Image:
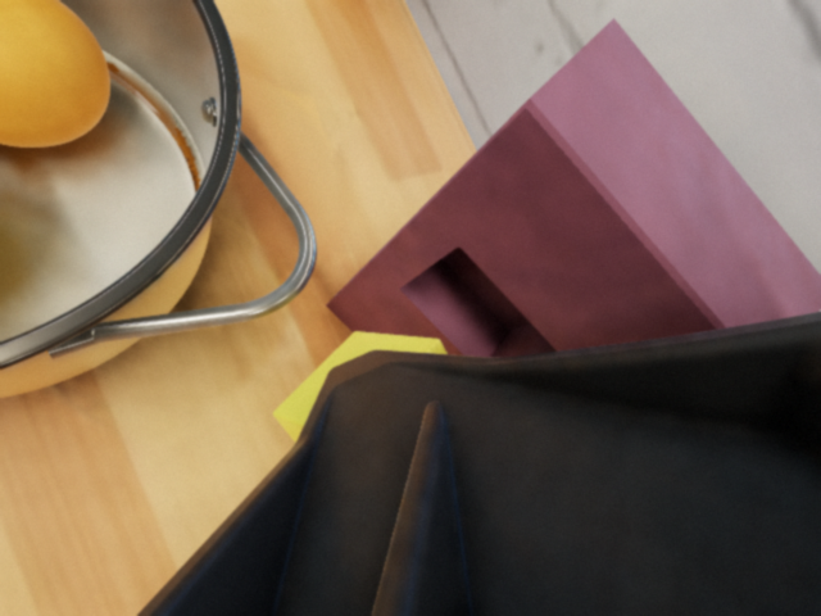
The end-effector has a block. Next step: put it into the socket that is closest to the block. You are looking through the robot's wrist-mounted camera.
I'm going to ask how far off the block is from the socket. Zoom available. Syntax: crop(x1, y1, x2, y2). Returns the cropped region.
crop(310, 130, 670, 490)
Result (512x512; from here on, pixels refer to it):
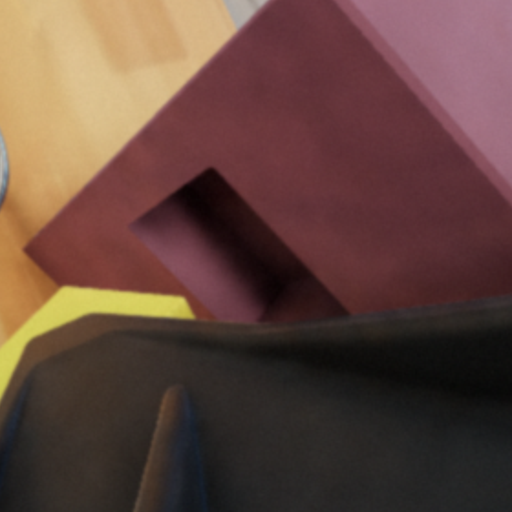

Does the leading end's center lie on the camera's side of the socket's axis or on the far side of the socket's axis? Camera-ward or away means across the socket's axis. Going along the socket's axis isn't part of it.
far side

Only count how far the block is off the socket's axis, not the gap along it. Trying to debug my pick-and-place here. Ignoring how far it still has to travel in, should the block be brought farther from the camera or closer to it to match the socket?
Closer

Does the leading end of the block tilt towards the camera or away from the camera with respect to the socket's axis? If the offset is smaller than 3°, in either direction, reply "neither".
away

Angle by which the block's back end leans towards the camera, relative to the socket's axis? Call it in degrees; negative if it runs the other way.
6

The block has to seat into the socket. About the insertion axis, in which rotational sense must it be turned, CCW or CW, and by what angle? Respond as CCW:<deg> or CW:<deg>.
CCW:24
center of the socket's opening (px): (228, 267)
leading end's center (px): (156, 355)
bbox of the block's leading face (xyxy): [62, 284, 257, 432]
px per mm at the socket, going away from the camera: 3.0
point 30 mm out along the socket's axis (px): (122, 401)
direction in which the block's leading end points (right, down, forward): [0.58, -0.61, 0.54]
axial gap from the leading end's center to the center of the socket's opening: 18 mm
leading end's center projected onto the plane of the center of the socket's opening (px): (213, 284)
